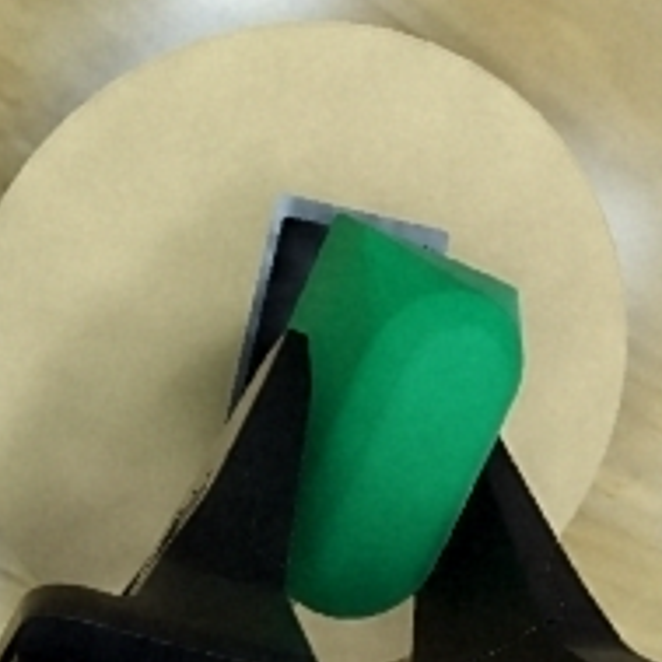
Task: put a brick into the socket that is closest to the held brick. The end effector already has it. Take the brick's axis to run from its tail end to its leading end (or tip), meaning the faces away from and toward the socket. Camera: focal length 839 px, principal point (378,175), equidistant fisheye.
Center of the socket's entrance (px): (325,389)
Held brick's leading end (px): (344,392)
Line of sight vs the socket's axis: 23 deg
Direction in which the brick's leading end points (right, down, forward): [-0.29, -0.09, 0.95]
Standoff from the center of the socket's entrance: 8 mm
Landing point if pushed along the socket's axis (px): (332,379)
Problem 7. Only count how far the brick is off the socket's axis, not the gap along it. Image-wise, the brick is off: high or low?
High
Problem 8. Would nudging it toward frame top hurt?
Yes
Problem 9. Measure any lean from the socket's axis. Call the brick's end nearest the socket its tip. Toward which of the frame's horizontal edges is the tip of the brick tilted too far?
Toward the top edge
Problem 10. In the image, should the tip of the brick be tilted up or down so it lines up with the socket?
down
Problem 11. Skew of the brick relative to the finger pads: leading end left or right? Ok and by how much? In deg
0 deg
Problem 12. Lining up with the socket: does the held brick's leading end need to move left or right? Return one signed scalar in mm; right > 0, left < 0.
-2
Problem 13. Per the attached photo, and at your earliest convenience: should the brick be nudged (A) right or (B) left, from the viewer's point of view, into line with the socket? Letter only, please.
B
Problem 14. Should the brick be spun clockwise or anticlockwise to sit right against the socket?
anticlockwise
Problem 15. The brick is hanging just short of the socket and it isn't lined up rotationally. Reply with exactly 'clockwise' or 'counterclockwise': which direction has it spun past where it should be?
clockwise
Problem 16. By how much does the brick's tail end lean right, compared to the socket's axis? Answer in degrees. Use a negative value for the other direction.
-2
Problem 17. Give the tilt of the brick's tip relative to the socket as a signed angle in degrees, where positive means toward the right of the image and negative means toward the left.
+2°
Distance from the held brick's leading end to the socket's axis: 2 mm
